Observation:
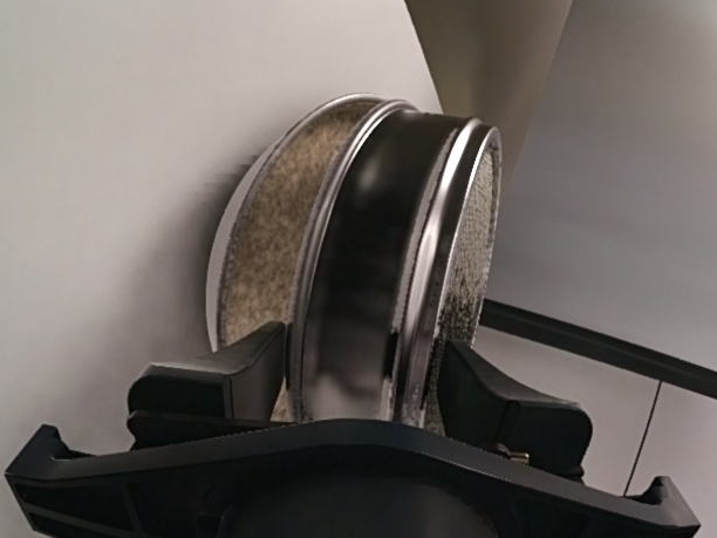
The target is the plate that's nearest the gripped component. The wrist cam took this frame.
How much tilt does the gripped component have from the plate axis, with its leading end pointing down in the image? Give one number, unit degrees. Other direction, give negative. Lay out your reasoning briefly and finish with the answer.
Leading end at [379, 295]
30 mm back along its center line: [432, 306]
If it were straight, that would be at [429, 310]
The difference has a component of 4.8 px up in the image
At about 1.89 px/mm, that's 4.8 / 1.89 = 2.5 mm
Its back end leans asin(2.5 / 30) = 5° that way, so its leading end points down in the image
Answer: 5

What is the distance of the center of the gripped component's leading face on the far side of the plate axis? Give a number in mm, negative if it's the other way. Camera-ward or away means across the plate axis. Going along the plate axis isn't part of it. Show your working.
Leading end at [379, 295], plate at [358, 281]
Gap along the axis ≈ 21.0 mm
Pushed straight on, it lands at [347, 286]
Its miss has a component of 9.3 px closer to the camera
Scale that way ≈ 0.85 px/mm
Offset = 9.3 / 0.85 = 10.9 mm
Answer: -10.9

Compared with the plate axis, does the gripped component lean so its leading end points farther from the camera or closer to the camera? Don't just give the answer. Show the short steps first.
If it were straight, the gripped component would be seen about 64° from end-on
It's seen about 73° from end-on
Its back end leans 73 - 64 = 9° farther from the camera, so its leading end points closer to the camera
Answer: closer

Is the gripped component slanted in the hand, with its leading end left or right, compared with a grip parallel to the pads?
left

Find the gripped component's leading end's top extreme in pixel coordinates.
[417, 120]

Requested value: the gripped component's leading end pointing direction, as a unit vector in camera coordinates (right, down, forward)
[-0.96, -0.22, 0.20]

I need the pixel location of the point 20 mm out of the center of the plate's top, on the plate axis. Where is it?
[388, 289]

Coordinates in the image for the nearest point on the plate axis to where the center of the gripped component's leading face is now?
[389, 290]
